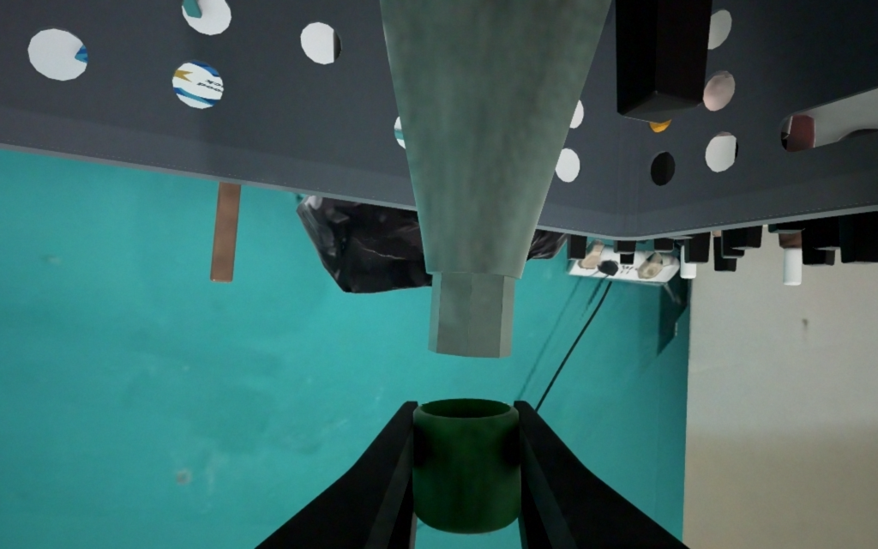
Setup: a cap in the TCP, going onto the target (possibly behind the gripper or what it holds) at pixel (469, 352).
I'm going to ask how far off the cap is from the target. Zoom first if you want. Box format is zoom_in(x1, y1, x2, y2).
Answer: zoom_in(370, 269, 650, 549)
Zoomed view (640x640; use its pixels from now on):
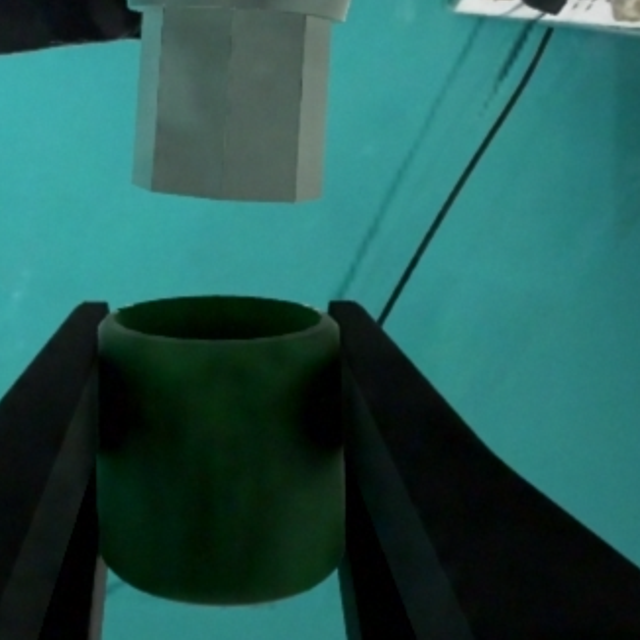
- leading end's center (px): (217, 315)
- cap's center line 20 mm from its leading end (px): (220, 533)
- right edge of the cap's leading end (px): (339, 315)
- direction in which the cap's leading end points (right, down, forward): [-0.01, -1.00, 0.06]
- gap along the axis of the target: 11.5 mm
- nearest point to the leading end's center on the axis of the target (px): (218, 314)
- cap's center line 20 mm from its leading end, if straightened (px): (203, 533)
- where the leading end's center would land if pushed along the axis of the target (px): (225, 191)
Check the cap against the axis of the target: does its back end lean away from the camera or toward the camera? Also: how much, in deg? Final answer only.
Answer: away, 0.5°
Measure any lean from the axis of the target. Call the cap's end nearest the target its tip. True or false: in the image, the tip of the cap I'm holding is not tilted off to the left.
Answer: False
